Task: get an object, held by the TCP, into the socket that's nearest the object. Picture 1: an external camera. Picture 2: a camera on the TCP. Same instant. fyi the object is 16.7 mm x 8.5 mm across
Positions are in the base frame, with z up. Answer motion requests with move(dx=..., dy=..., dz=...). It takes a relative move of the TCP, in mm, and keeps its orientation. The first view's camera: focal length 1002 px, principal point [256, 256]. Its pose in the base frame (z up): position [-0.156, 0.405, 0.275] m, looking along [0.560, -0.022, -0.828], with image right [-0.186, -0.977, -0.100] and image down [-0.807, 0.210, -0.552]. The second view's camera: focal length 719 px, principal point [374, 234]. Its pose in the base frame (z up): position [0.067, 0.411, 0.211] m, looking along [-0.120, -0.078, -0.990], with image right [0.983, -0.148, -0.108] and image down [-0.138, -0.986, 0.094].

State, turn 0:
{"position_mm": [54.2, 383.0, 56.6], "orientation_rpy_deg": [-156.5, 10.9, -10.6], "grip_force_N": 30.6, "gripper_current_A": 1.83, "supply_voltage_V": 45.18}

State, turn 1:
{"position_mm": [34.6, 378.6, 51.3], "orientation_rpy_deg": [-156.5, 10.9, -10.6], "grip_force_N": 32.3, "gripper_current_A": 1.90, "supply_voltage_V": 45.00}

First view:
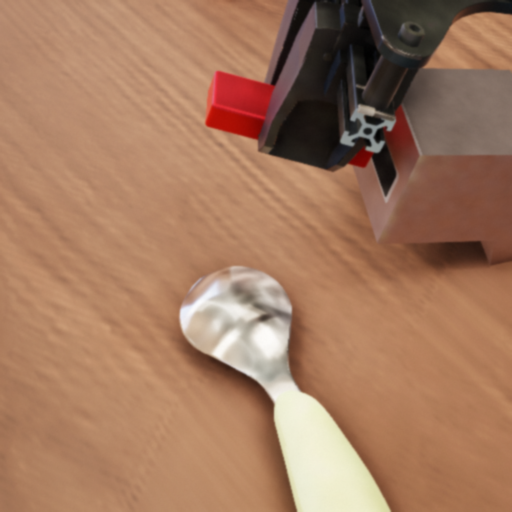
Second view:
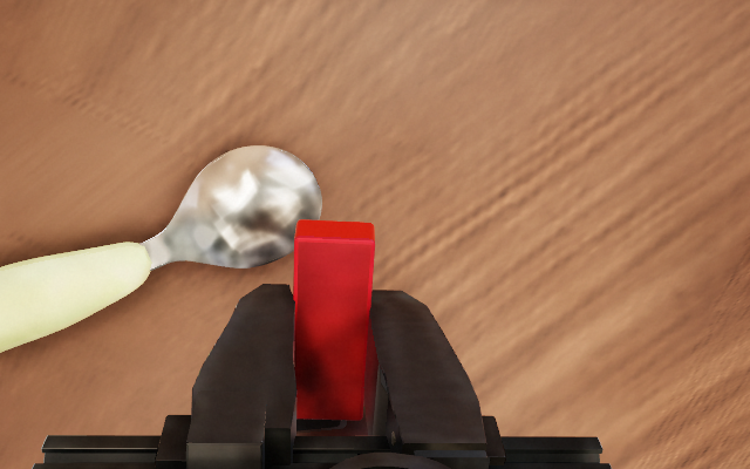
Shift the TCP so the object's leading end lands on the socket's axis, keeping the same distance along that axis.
move(dx=-6.7, dy=0.5, dz=-1.5)

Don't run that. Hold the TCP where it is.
move(dx=0.0, dy=0.0, dz=0.0)

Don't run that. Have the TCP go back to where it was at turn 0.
move(dx=19.6, dy=4.4, dz=5.3)
